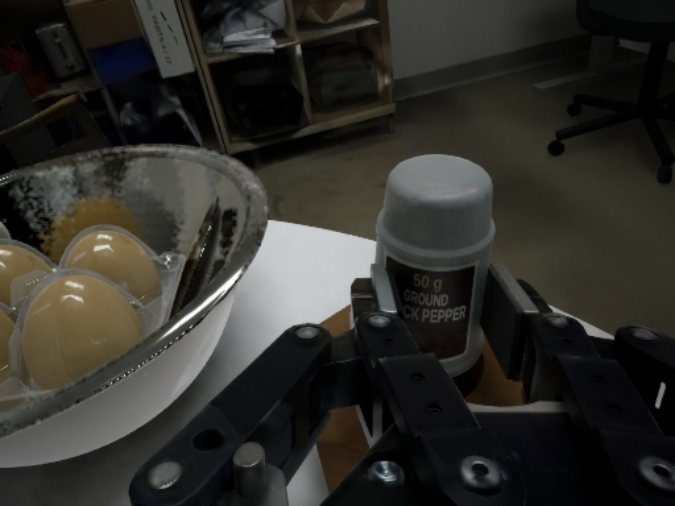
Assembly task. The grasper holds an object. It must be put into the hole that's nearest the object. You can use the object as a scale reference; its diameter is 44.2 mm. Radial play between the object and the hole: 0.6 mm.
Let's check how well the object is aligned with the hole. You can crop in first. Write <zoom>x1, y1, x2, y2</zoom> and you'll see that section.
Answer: <zoom>210, 120, 580, 490</zoom>
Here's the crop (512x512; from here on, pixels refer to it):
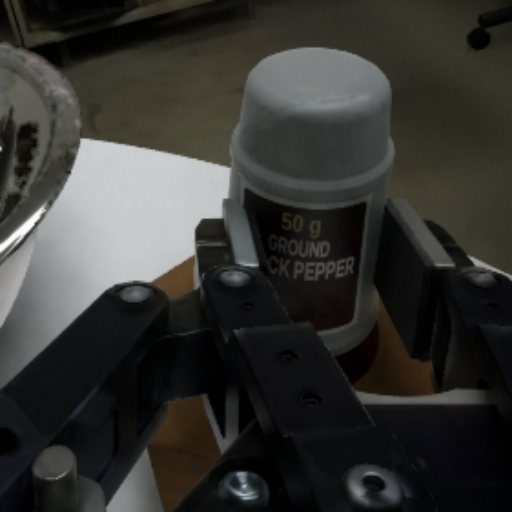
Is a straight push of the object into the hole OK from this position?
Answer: No. Tilt the object's rear end 6° left, pivoting on its bottom. Shift the object 0.09 cm left and 0.70 cm toward the camera. Then guide it straight in.
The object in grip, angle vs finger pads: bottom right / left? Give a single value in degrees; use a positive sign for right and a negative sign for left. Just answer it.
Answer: +2
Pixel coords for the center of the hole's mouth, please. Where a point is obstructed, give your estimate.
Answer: [293, 330]
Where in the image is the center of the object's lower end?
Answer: [295, 298]
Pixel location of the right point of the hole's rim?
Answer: [379, 329]
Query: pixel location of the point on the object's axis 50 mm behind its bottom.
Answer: [311, 148]
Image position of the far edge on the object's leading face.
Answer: [293, 246]
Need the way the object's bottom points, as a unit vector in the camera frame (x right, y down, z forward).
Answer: [0.03, 0.81, 0.59]
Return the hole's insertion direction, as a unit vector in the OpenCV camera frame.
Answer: [0.13, 0.79, 0.60]
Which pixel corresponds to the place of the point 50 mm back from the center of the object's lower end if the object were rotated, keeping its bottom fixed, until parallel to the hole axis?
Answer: [290, 151]
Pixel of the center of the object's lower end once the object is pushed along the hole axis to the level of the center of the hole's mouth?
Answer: [295, 310]
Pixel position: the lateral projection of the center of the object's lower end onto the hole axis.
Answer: [292, 318]
